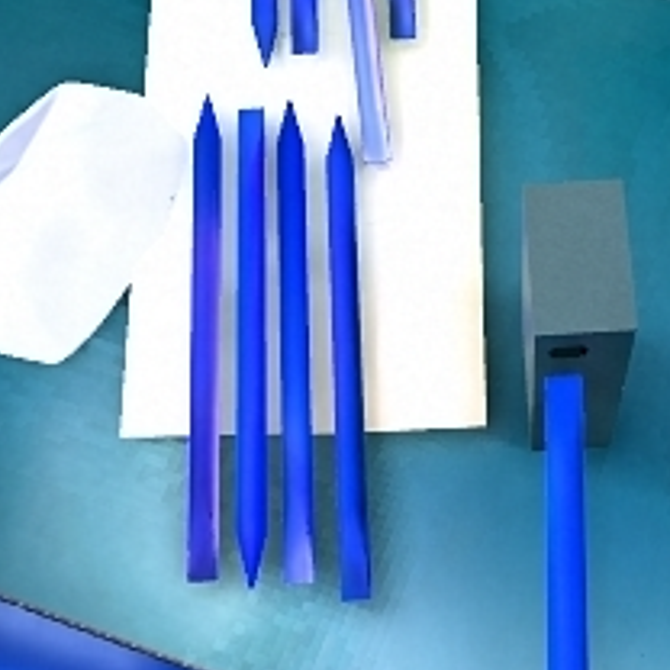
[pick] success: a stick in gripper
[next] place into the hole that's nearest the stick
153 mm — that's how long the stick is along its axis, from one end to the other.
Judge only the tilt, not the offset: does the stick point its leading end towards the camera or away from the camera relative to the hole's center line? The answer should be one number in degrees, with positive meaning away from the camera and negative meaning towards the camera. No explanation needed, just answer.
+5
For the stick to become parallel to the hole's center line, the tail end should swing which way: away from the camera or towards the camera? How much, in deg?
Away, 5°
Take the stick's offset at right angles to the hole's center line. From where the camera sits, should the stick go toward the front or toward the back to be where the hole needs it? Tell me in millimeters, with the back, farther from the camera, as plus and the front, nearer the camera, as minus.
+6.3 mm
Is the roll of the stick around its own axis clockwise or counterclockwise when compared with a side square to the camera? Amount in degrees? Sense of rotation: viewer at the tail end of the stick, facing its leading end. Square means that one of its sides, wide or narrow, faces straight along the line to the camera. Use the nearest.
Hard to tell from this view: somewhere between 16° clockwise and 25° counterclockwise. I'd look again from closer, or from another side.
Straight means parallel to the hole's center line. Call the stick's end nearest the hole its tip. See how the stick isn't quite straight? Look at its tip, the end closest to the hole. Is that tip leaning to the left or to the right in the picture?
Right
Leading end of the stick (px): x=564, y=376
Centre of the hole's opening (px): x=568, y=352
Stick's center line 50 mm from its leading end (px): x=567, y=592
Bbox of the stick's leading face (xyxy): [545, 373, 582, 378]
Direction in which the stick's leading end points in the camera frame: [0.00, -0.94, 0.33]
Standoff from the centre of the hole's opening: 8.4 mm
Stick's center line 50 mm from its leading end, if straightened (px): x=582, y=596
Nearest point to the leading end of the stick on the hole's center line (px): x=571, y=386
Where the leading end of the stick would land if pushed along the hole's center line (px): x=561, y=341
